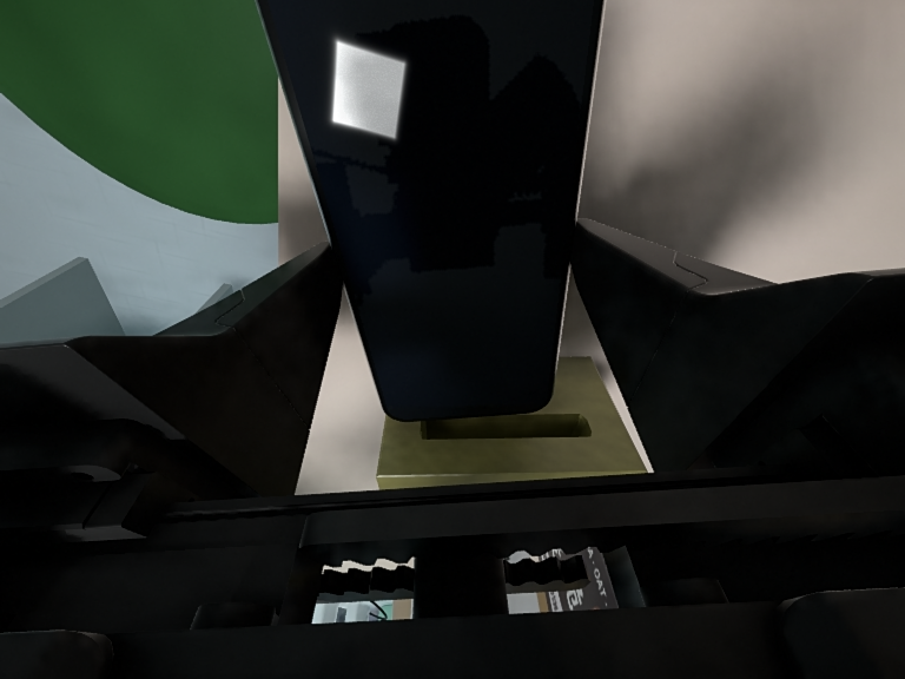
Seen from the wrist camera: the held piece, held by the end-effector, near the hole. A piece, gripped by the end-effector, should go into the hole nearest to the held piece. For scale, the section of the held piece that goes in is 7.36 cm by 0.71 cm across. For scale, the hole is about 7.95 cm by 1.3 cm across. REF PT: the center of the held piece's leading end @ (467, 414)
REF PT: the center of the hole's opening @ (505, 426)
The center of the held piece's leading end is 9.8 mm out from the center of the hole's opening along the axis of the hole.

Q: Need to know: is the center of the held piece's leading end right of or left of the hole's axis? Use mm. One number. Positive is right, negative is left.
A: -17.6
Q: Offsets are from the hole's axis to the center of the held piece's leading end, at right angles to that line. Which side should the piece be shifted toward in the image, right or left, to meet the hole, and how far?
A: Right, 17.6 mm
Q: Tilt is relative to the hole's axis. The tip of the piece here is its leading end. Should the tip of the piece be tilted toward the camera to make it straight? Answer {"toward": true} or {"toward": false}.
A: {"toward": false}
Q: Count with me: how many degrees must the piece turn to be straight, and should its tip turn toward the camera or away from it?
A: 3 degrees, away from the camera.
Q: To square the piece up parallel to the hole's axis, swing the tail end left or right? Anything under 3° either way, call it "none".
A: right
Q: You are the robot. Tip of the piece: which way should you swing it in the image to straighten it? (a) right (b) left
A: b
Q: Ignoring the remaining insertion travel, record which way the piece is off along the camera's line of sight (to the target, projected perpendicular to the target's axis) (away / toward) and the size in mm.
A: Toward, 3.8 mm
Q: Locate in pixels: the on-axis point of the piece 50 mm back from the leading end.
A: (459, 320)
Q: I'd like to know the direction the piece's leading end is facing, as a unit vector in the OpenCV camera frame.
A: [0.08, 0.80, 0.59]
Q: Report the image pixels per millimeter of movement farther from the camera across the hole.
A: 1.8
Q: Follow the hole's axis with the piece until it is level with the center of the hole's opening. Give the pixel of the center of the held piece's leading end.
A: (466, 426)
